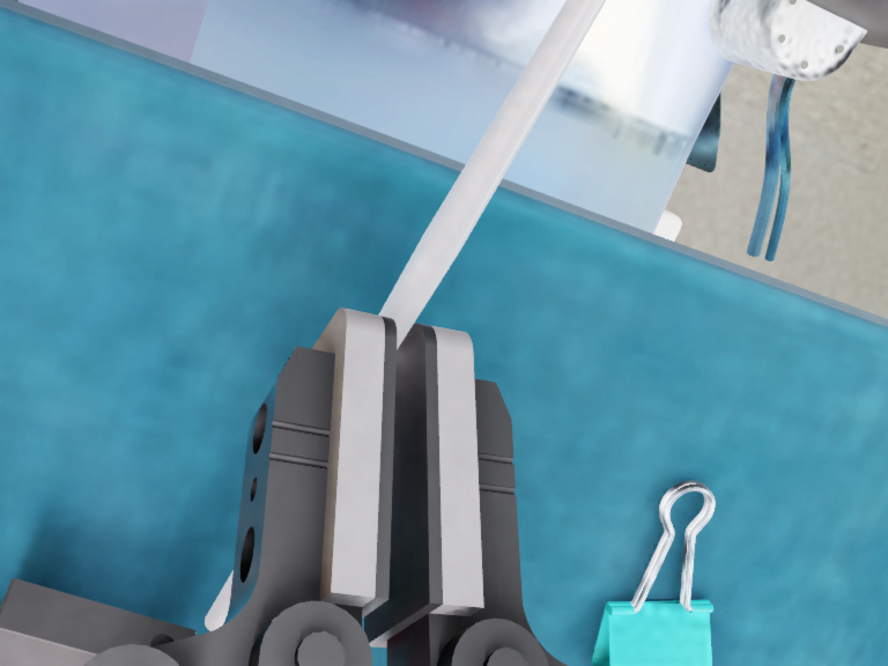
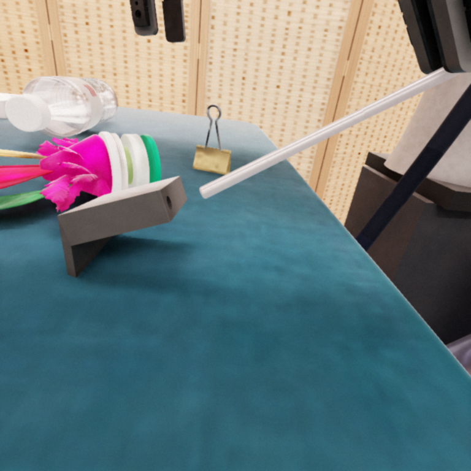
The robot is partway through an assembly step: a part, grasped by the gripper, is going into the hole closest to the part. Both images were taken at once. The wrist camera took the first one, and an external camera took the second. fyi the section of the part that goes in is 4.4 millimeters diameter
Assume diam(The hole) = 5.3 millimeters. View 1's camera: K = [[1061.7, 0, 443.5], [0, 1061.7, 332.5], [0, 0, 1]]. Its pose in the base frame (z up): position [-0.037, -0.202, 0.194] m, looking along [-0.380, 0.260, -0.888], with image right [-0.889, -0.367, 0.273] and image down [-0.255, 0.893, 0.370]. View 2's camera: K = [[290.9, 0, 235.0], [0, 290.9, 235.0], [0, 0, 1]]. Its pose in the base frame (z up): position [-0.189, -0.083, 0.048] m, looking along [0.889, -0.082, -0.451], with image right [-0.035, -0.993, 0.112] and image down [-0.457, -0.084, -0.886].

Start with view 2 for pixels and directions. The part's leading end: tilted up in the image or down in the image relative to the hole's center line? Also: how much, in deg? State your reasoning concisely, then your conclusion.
Leading end at [201, 193]
50 mm back along its center line: [336, 127]
If it were straight, that would be at [345, 158]
The difference has a component of 32.5 px up in the image
At about 3.09 px/mm, that's 32.5 / 3.09 = 10.5 mm
Its back end leans asin(10.5 / 50) = 12° that way, so its leading end points down in the image
Answer: Down, 12°
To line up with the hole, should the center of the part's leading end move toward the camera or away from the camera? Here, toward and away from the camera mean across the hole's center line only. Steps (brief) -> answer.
View 2: leading end at [201, 193], hole at [169, 202]
View 1: leading end at [214, 623], hole at [163, 645]
Let g be the gap along the axis, d the offset away from view 2's camera, and s the offset downward in view 2
s ≈ -0.4 mm
In view 2 it looks 11.4 mm out along the axis: 0.96 g + 0.27 d = 11.4
In view 1 it looks 7.0 mm across the axis (right is positive): -1.0 d - 0.05 s = 7.0
Solving: g = 13.8 mm, d = -7.0 mm
Answer: Away
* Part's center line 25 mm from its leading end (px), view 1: [246, 569]
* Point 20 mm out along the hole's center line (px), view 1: [192, 589]
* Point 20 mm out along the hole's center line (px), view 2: [220, 190]
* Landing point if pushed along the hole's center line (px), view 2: [163, 203]
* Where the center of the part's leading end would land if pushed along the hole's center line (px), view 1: [193, 660]
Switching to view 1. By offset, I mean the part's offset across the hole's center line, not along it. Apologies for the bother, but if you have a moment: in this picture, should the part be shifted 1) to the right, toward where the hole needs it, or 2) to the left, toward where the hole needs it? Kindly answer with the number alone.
2
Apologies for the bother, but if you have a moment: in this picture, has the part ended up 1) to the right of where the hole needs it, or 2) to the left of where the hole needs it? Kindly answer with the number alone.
1
